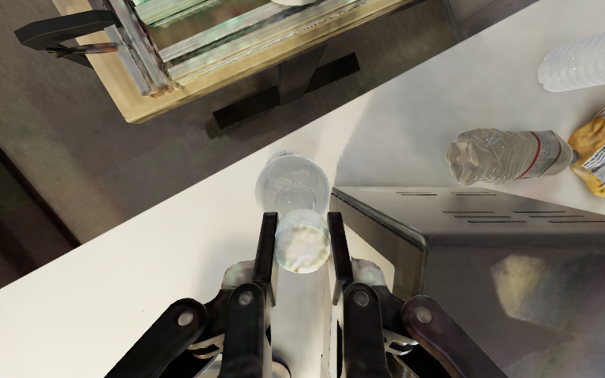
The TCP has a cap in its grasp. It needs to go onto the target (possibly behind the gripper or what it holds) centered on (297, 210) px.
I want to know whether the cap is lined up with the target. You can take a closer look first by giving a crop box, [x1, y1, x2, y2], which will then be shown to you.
[240, 160, 360, 280]
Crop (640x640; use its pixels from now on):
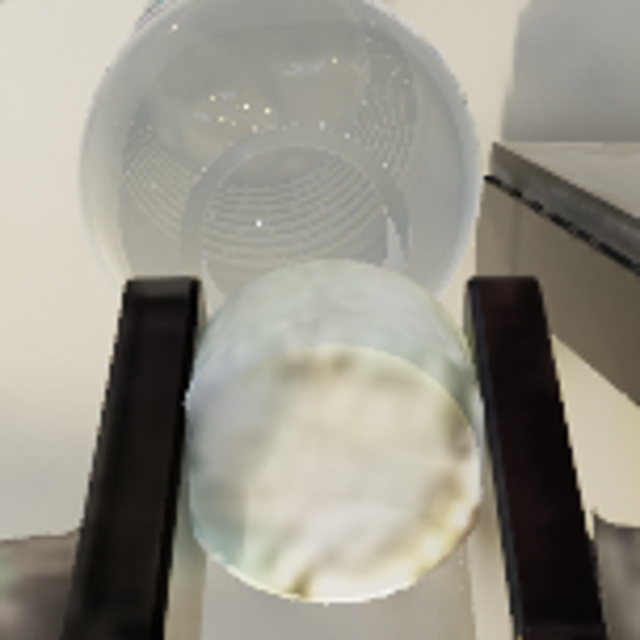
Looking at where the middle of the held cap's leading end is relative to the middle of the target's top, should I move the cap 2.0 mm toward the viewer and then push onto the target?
Not yet. Swing the cap's back end 6° to the right and 5° toward the viewer, pivoting on its leading end. Then make that move, and push it straight on.
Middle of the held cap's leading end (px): (331, 393)
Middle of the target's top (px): (303, 268)
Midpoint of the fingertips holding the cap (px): (331, 345)
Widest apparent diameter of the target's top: 204 px
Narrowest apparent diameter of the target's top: 192 px
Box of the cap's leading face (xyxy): [186, 260, 477, 518]
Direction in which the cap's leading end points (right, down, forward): [-0.01, -0.30, 0.95]
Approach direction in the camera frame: [-0.10, -0.20, 0.97]
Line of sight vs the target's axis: 17°
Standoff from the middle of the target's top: 33.9 mm
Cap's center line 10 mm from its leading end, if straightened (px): (343, 439)
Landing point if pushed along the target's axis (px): (303, 284)
